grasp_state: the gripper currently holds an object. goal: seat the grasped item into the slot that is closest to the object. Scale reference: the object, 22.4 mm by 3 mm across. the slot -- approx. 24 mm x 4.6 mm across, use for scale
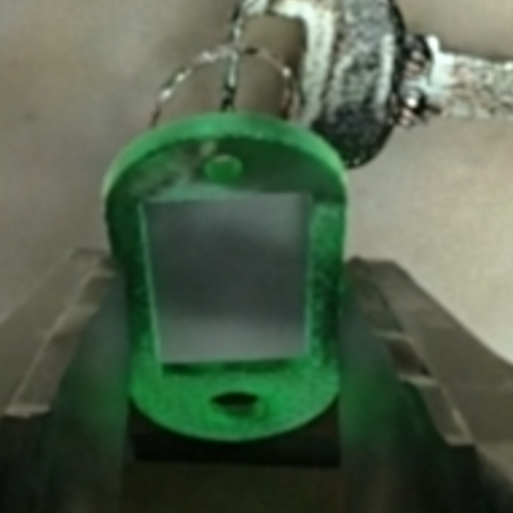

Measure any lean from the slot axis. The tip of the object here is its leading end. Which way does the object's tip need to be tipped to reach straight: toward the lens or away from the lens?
Toward the lens, by 4.1°.
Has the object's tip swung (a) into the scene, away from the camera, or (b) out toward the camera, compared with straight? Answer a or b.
a
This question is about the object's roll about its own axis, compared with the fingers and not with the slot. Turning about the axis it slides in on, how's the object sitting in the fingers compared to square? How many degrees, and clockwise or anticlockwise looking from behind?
2.7 degrees anticlockwise
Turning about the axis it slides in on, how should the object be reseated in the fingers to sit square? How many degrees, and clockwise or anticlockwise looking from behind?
2.7 degrees clockwise
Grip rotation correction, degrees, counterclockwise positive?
-2.7°
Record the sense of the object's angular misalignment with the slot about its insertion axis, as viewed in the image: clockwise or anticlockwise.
anticlockwise
